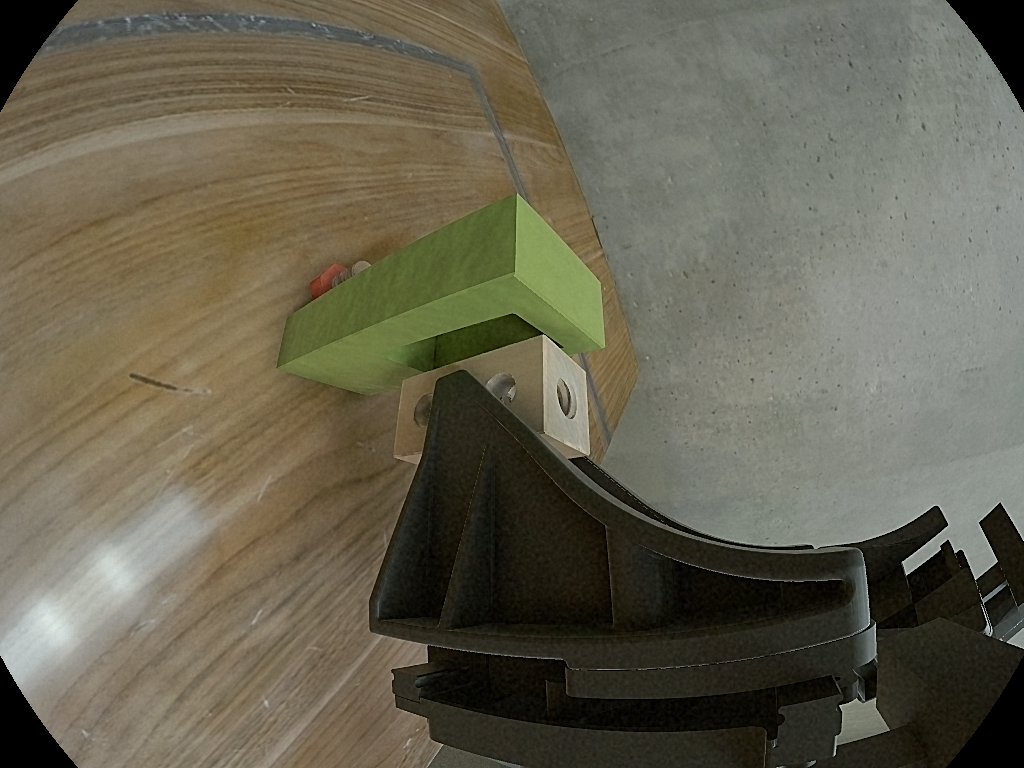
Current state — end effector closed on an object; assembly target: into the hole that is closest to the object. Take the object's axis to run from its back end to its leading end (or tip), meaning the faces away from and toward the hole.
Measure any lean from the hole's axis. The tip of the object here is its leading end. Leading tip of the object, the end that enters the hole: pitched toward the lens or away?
Away
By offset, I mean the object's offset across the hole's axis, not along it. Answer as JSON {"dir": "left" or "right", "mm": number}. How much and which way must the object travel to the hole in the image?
{"dir": "left", "mm": 9.3}
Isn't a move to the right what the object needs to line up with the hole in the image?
No
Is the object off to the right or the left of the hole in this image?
The right
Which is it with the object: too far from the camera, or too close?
Too far from the camera, 3.0 mm.
